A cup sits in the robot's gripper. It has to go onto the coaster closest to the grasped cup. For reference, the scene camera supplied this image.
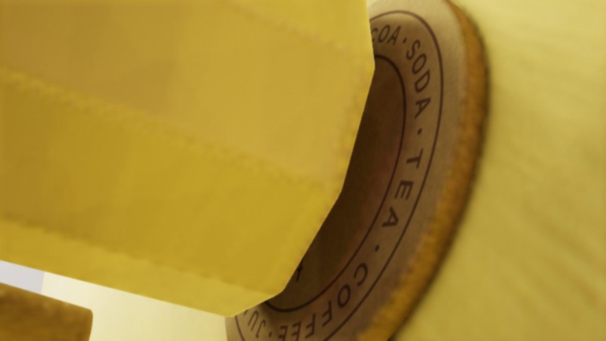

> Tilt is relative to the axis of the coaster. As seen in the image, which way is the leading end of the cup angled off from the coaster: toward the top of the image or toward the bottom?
top
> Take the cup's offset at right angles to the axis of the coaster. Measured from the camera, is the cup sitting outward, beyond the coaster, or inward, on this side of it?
Outward
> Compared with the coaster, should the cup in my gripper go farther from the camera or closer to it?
It should go closer to the camera.
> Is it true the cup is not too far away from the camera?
No
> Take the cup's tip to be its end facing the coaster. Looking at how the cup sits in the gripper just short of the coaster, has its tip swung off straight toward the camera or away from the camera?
Its tip has swung 2° toward the camera.
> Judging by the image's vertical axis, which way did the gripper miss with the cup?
Up
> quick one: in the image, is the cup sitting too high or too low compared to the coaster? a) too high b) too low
a
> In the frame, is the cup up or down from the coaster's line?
It's up from the line in the frame.
